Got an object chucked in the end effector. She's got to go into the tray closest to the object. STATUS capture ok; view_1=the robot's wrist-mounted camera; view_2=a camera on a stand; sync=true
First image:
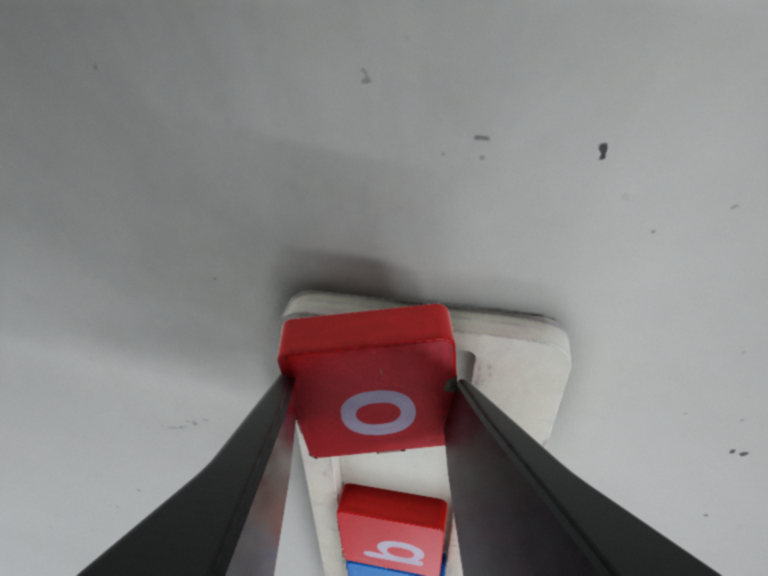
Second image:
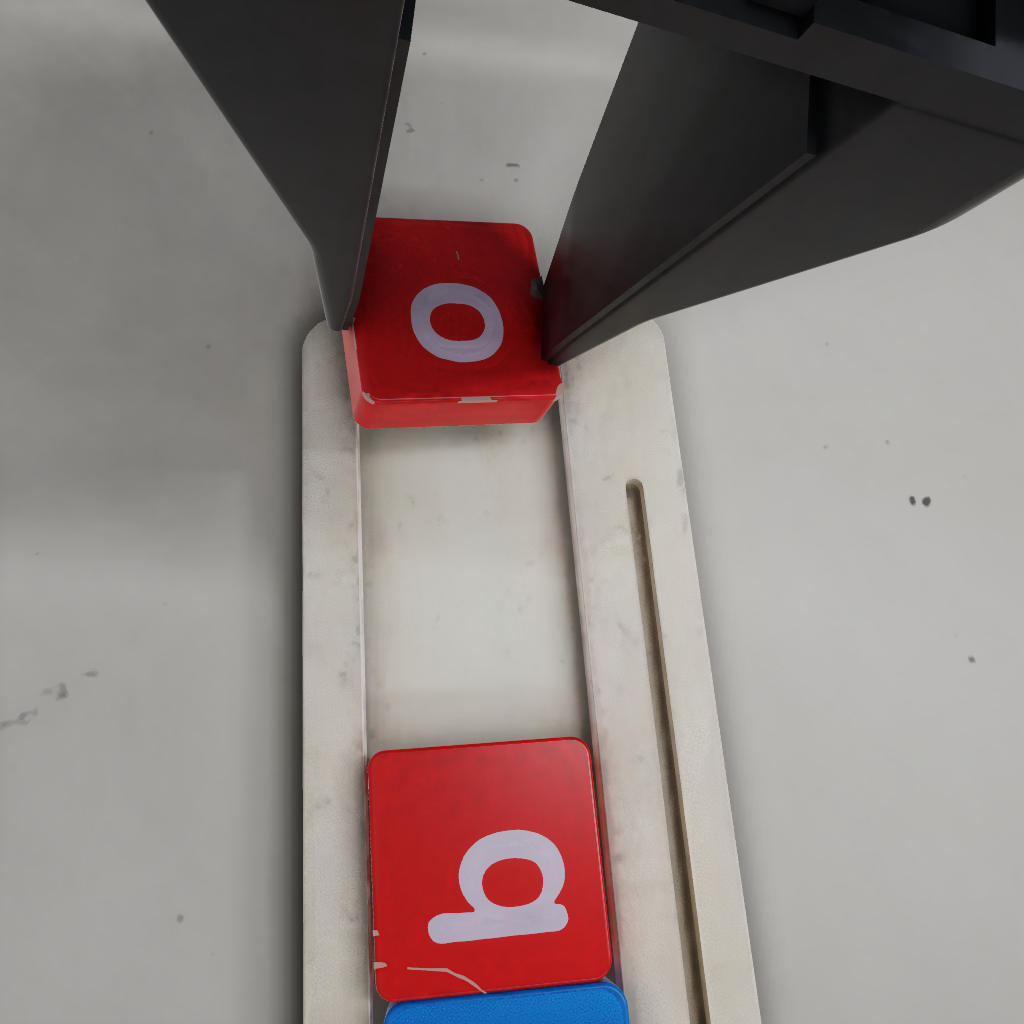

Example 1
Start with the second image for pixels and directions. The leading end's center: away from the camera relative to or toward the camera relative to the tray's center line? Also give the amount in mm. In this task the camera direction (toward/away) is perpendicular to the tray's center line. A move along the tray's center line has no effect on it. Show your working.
The second image: leading end at [439, 337], tray at [469, 533]
The first image: leading end at [374, 368], tray at [394, 439]
Let g be the gap along the axis, d the offset away from the second image's camera, and s the offset to the right in the second image
s ≈ -6.3 mm
In the second image it looks 31.0 mm out along the axis: 0.31 g + 0.95 d + 0.07 s = 31.0
In the first image it looks -12.9 mm out along the axis: 0.83 g - 0.56 d - 0.01 s = -12.9
Solving: g = 5.5 mm, d = 31.3 mm
Final answer: away, 31.3 mm
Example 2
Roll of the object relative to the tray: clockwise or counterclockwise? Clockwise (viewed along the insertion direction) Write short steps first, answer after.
Across its leading end, its midline runs from [342, 337] to [529, 337]
Matched to the tray, that would run from [341, 328] to [531, 345]
So it's rolled about 6° counterclockwise
Final answer: counterclockwise
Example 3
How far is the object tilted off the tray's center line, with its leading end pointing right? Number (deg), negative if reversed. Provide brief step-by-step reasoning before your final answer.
Leading end at [439, 337]
10 mm back along its center line: [454, 304]
If it were straight, that would be at [439, 304]
The difference has a component of 14.8 px right
At about 6.59 px/mm, that's 14.8 / 6.59 = 2.2 mm
Its tail end leans asin(2.2 / 10) = 13° that way, so its leading end points left
Final answer: -13
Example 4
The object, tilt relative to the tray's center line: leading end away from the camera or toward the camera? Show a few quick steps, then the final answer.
Leading end at [439, 337]
10 mm back along its center line: [454, 304]
If it were straight, that would be at [439, 304]
The difference has a component of 1.7 px away from the camera
At about 5.73 px/mm, that's 1.7 / 5.73 = 0.3 mm
Its tail end leans asin(0.3 / 10) = 2° that way, so its leading end points toward the camera
Final answer: toward
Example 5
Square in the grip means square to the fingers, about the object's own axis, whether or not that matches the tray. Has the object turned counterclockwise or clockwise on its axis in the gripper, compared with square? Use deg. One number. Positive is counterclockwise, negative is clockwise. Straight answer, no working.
12
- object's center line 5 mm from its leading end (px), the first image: [374, 387]
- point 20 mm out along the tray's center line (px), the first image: [378, 516]
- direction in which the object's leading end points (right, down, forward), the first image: [-0.04, -0.63, 0.78]
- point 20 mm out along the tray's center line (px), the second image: [474, 488]
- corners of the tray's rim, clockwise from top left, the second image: [354, 340], [557, 335], [600, 751], [363, 768]
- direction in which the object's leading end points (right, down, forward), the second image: [-0.30, 0.34, 0.89]
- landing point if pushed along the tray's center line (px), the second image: [439, 353]
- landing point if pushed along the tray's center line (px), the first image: [379, 349]
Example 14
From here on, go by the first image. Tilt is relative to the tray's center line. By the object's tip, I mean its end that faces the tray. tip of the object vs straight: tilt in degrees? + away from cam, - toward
+3°
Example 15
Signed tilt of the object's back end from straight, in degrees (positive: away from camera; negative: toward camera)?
-3°
